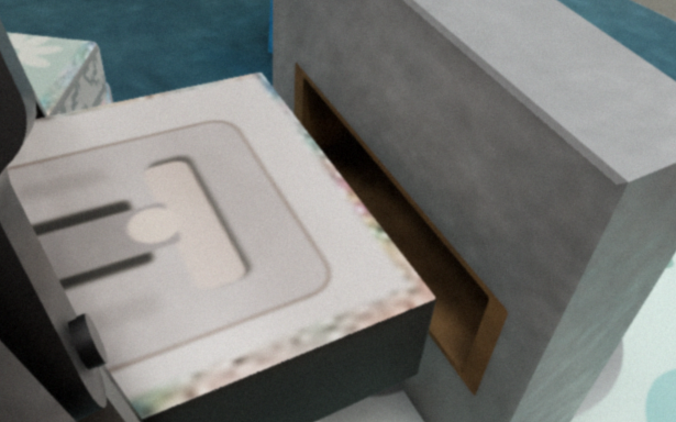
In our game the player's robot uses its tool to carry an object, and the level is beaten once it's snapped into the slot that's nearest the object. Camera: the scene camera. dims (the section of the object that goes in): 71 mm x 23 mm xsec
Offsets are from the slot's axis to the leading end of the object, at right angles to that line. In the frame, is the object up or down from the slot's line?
It's up from the line in the frame.
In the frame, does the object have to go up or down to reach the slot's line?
It has to go down in the frame.
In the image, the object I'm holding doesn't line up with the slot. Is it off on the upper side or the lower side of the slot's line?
upper
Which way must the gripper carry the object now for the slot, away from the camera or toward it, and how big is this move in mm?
Away from the camera, 3 mm.
